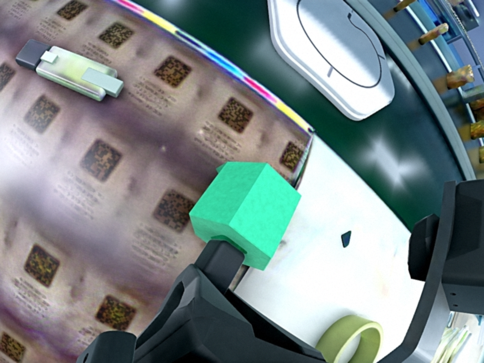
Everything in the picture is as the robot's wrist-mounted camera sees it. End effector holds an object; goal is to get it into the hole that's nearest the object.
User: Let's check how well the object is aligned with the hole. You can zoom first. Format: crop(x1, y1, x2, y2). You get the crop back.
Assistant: crop(180, 200, 280, 300)
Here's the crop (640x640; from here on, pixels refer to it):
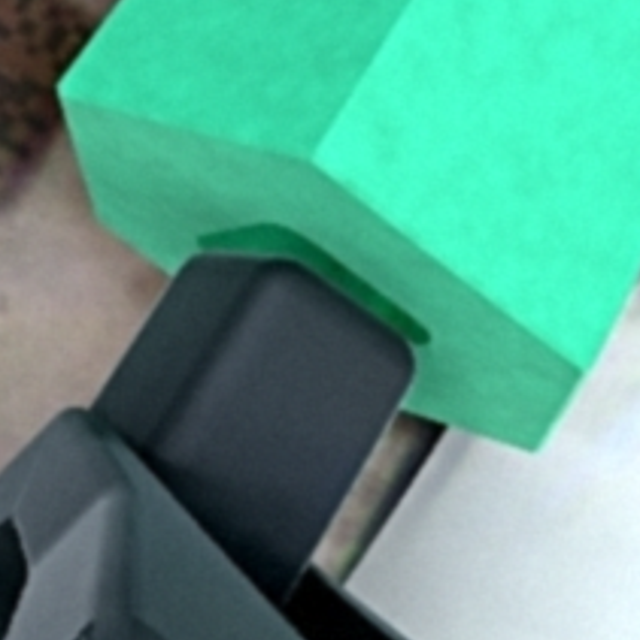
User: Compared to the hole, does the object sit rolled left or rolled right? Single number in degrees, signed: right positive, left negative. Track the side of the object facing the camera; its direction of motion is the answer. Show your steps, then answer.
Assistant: Across its leading end, its midline runs from (243, 241) to (378, 338)
Matched to the hole, that would run from (240, 240) to (382, 339)
So it's rolled about 4° right
So: +4
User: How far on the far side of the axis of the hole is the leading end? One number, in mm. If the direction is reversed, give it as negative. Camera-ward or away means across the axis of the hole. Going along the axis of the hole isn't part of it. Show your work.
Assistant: Leading end at (312, 291), hole at (309, 289)
Gap along the axis ≈ 1.2 mm
Pushed straight in, it lands at (319, 280)
Its miss has a component of 13.1 px towards the camera
Scale that way ≈ 3.1 px/mm
Offset = 13.1 / 3.1 = 4.2 mm
So: -4.2
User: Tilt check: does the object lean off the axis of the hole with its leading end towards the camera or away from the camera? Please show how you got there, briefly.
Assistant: If it were straight, the object would be seen about 73° from end-on
It's seen about 78° from end-on
Its back end leans 78 - 73 = 5° away from the camera, so its leading end points towards the camera
So: towards
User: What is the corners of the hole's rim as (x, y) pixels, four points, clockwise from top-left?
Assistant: (184, 239), (283, 218), (448, 343), (331, 349)
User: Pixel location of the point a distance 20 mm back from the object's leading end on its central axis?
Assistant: (200, 475)
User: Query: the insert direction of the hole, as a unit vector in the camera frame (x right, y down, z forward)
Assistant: [0.47, -0.71, 0.52]
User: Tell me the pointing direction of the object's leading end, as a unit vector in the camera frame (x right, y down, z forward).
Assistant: [0.48, -0.75, 0.45]
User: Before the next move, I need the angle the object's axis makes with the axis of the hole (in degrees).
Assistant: 5 degrees
